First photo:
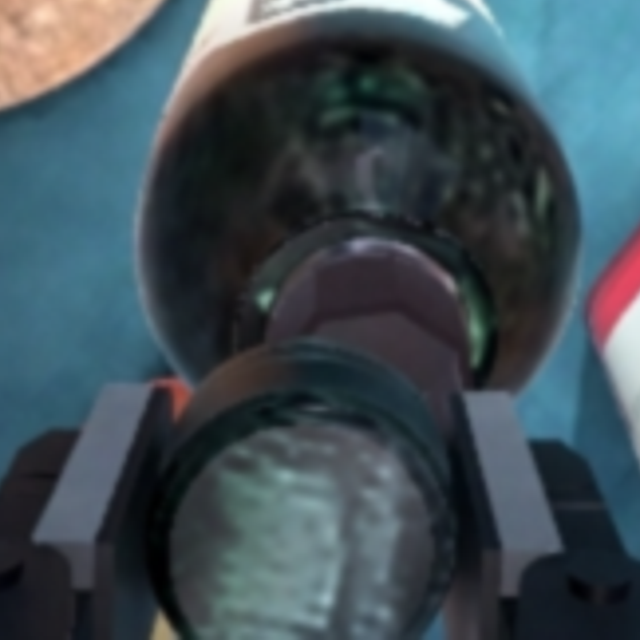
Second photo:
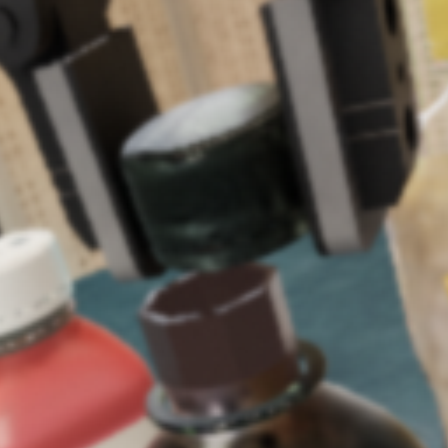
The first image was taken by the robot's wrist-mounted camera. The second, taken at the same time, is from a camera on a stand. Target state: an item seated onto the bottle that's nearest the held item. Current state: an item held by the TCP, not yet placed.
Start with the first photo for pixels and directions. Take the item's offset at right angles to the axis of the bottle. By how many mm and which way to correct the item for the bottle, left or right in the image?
7.3 mm right

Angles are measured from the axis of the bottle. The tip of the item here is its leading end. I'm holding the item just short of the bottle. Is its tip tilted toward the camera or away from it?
Away from the camera.

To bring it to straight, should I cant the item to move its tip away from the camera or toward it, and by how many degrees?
Tip toward the camera, 7°

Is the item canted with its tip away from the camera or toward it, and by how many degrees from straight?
Tip away from the camera, 7°

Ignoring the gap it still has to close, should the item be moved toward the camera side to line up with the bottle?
Yes

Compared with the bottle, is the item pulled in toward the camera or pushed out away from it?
Pushed out

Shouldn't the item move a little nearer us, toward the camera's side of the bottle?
Yes
